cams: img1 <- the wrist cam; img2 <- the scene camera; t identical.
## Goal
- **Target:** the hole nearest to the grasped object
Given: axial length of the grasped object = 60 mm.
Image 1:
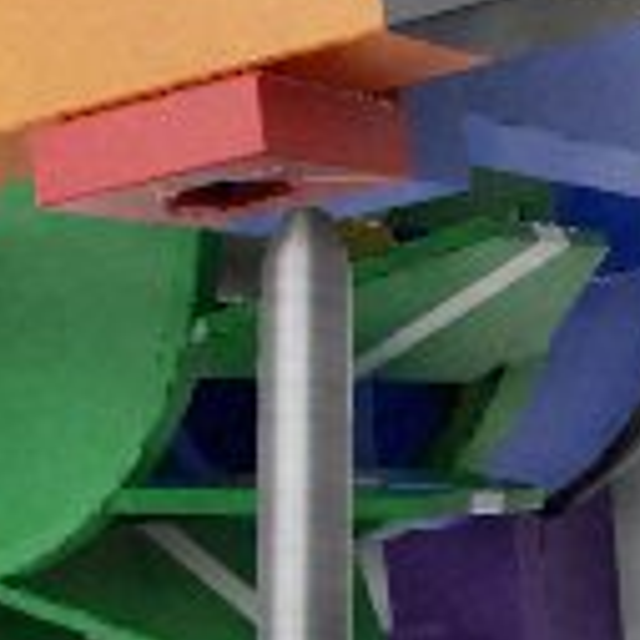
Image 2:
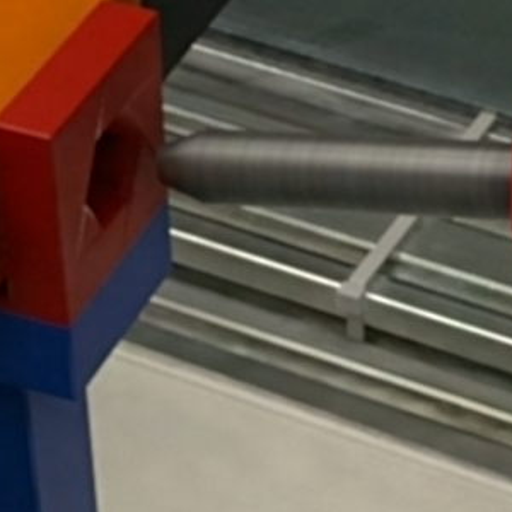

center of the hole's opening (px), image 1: (228, 193)
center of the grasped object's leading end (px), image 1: (307, 213)
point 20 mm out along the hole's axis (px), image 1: (265, 498)
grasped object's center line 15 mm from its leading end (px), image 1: (305, 437)
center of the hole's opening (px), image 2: (113, 168)
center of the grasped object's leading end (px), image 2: (163, 164)
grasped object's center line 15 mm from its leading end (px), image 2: (337, 172)
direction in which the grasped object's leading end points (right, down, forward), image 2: [-0.95, -0.06, 0.32]
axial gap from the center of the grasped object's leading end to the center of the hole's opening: 1.9 mm
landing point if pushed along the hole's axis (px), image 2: (141, 158)
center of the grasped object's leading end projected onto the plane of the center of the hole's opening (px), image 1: (303, 183)

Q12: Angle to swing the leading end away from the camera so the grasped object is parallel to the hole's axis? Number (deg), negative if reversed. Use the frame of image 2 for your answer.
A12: -9

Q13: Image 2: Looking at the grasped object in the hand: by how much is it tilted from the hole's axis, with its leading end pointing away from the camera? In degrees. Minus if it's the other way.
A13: 9

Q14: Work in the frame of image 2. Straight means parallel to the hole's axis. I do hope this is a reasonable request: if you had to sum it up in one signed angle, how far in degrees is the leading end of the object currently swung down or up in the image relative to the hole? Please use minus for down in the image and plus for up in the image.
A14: -10°

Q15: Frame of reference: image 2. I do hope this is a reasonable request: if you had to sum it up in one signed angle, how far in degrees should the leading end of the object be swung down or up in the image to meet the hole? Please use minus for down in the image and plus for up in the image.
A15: +10°

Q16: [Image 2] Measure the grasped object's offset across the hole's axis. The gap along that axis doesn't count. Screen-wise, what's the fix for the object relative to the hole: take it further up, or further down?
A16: Take it further down on the screen.

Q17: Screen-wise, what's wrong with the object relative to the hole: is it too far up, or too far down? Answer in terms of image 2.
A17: It's too far up on the screen.

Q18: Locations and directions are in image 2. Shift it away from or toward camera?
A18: Toward

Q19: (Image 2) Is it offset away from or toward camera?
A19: Away

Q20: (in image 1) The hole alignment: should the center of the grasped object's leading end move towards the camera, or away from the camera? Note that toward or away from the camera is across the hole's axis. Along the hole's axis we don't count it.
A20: away

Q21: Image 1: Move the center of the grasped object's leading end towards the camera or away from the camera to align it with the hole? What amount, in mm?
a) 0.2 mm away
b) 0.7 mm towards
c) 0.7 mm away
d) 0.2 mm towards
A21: c

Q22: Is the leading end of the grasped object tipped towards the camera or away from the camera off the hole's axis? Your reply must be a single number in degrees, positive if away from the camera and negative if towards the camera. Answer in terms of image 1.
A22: 11

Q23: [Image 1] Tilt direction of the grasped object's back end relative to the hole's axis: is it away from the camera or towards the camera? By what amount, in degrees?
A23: 11 degrees towards
